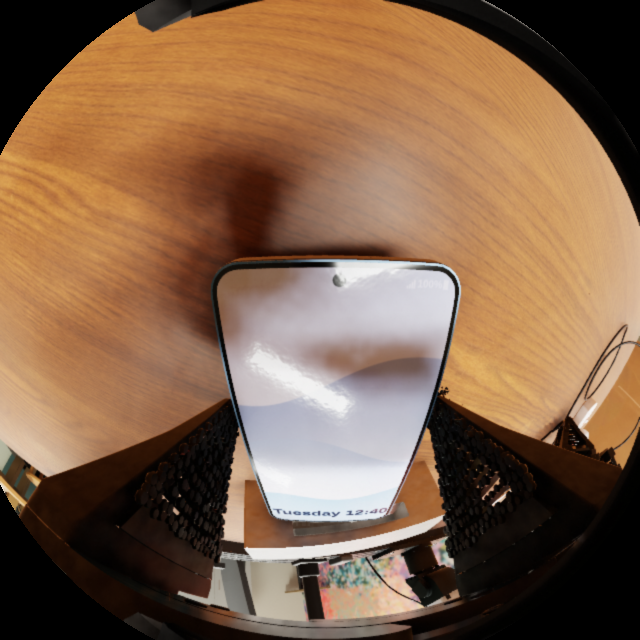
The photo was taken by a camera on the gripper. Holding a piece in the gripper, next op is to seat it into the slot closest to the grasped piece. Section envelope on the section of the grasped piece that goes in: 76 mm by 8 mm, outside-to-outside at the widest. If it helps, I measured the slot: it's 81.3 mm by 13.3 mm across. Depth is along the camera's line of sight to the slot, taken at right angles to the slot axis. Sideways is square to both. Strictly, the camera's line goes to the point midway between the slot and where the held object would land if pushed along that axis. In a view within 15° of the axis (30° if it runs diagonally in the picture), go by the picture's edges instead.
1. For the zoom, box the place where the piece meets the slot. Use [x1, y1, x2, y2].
[160, 270, 530, 640]
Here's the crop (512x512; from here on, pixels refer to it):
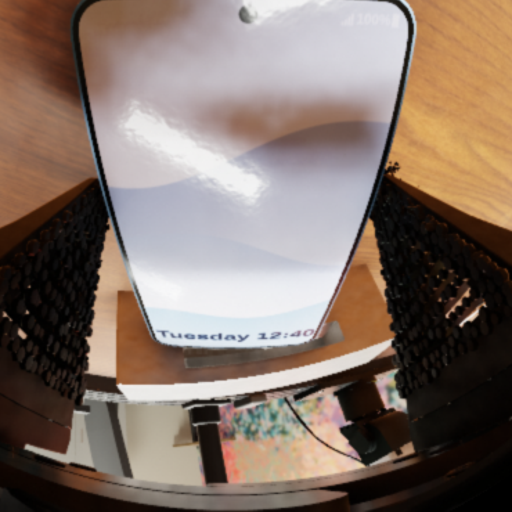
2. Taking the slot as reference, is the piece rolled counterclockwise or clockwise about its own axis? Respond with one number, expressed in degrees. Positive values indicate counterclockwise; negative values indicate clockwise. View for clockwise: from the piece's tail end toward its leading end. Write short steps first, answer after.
Across its leading end, its midline runs from (164, 338) to (303, 338)
Matched to the slot, that would run from (164, 348) to (301, 328)
So it's rolled about 10° clockwise
Final answer: -10
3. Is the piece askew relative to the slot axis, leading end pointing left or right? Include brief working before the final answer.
Leading end at (234, 341)
50 mm back along its center line: (237, 293)
If it were straight, that would be at (250, 299)
The difference has a component of 14.6 px left
At about 2.66 px/mm, that's 14.6 / 2.66 = 5.5 mm
Its tail end leans asin(5.5 / 50) = 6° that way, so its leading end points right
Final answer: Right
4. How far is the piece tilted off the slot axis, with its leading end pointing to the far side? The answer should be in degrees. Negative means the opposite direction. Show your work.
Leading end at (234, 341)
50 mm back along its center line: (237, 293)
If it were straight, that would be at (250, 299)
The difference has a component of 1.4 px to the far side
At about 2.29 px/mm, that's 1.4 / 2.29 = 0.6 mm
Its tail end leans asin(0.6 / 50) = 1° that way, so its leading end points to the near side
Final answer: -1
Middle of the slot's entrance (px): (267, 347)
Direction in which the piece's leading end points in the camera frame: [0.00, 0.93, 0.37]
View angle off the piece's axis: 23 degrees
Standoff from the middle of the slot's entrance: 4.4 mm
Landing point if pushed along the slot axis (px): (233, 344)
